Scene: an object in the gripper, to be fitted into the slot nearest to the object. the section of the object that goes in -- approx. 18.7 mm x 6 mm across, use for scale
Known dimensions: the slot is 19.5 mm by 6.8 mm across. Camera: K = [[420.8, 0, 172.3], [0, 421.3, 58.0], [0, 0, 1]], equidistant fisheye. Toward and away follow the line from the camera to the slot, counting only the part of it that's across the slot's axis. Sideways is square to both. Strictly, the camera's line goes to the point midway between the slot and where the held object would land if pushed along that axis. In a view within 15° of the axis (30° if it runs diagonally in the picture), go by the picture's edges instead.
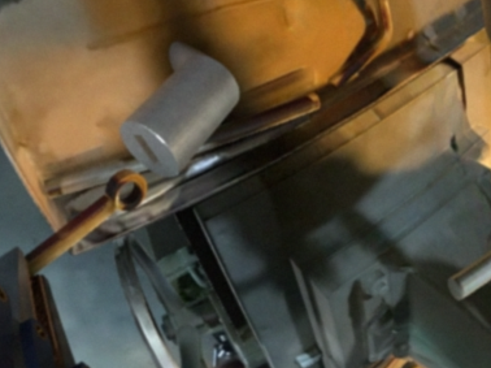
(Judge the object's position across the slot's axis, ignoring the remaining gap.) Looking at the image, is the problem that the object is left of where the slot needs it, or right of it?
It's right of it.

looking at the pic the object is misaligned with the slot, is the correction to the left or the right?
to the left

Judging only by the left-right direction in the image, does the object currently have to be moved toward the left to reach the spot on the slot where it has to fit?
Yes

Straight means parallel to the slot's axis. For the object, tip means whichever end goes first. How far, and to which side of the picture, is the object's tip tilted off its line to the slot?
8° to the right

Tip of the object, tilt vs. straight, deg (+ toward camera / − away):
8°

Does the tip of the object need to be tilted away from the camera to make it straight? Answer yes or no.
yes
